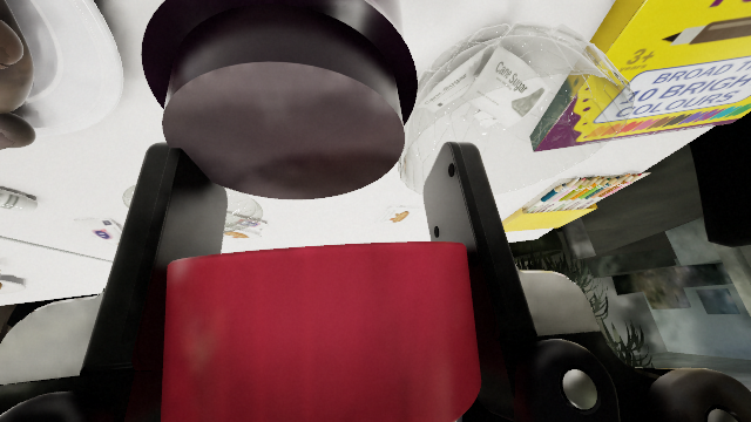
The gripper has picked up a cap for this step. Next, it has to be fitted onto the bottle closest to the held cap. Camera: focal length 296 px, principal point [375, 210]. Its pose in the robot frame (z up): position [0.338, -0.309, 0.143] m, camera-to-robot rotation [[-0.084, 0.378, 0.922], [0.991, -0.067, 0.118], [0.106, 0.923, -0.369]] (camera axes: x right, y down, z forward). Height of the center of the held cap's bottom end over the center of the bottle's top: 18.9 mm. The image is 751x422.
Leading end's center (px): [328, 255]
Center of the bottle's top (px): [295, 154]
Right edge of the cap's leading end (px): [450, 248]
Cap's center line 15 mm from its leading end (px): [332, 340]
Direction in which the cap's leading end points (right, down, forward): [-0.07, -0.98, 0.19]
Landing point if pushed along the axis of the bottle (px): [324, 168]

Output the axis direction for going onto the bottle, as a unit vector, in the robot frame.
[0.00, 0.00, -1.00]

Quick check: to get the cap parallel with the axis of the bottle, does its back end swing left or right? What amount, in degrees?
0°

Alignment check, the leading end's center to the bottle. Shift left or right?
Left

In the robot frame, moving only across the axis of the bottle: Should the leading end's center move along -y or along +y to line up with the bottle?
-y

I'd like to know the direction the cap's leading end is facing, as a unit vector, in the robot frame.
[-0.19, 0.02, -0.98]

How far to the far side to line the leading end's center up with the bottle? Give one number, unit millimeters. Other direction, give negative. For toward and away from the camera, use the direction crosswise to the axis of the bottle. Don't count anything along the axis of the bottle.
-5.2

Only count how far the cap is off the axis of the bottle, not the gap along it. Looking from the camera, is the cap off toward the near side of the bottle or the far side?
Far side

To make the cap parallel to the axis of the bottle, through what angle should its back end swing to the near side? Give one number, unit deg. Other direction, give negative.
11
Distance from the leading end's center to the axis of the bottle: 7.6 mm
